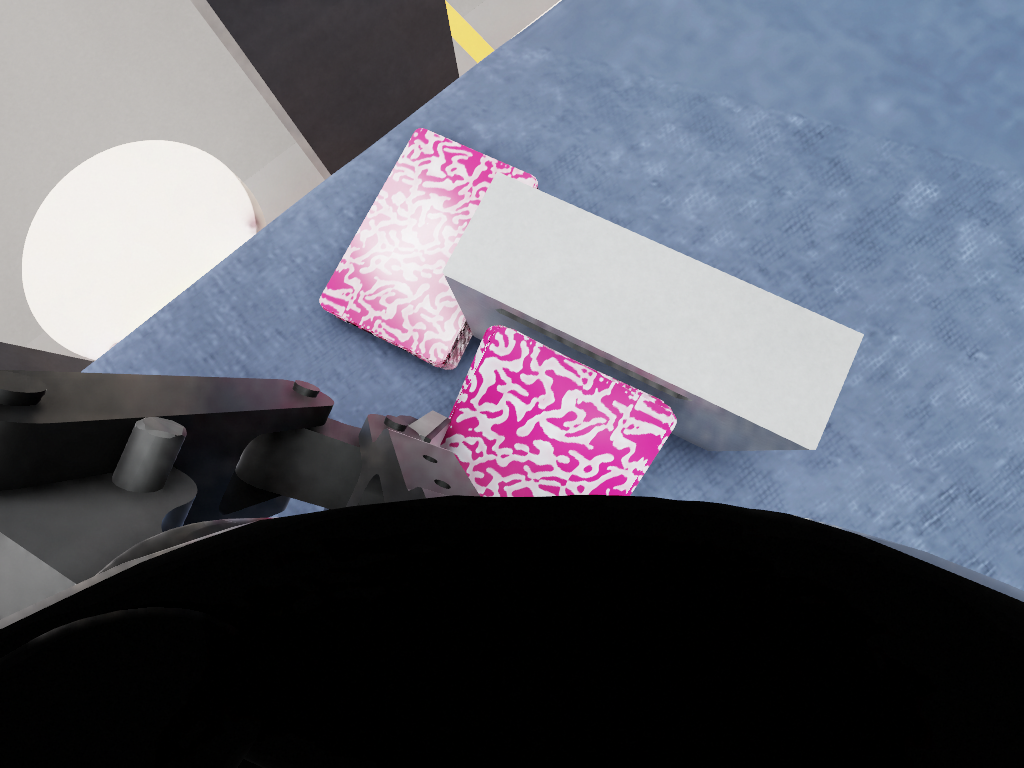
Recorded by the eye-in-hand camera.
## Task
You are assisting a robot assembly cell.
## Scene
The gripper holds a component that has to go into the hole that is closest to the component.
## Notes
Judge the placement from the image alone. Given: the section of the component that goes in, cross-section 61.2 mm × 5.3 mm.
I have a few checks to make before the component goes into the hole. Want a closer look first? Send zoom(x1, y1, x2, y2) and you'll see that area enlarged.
zoom(390, 160, 800, 570)
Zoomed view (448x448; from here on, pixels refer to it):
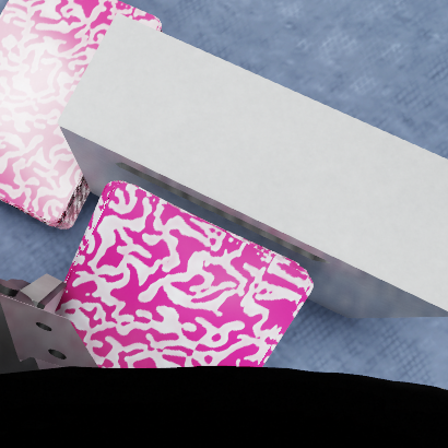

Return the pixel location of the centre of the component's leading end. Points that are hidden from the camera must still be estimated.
[215, 222]

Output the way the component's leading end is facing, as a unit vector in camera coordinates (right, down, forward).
[0.42, -0.87, -0.25]

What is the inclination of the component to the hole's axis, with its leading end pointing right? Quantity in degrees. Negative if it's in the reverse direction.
1.5

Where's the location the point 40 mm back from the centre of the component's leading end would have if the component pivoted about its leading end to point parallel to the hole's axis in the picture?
[147, 360]

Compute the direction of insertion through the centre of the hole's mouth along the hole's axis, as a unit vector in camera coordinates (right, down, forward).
[0.45, -0.88, 0.12]

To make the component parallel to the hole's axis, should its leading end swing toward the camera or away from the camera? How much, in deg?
away, 21.1 degrees

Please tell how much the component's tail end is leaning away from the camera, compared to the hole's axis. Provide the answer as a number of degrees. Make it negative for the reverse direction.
21.1

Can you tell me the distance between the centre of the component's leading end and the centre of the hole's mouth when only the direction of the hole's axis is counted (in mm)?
2.9 mm

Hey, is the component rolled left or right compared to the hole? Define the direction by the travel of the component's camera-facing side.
right

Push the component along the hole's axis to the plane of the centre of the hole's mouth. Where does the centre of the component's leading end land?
[220, 213]

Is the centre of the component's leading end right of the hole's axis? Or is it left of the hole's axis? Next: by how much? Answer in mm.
right, 0.5 mm

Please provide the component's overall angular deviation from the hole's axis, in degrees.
21.2 degrees
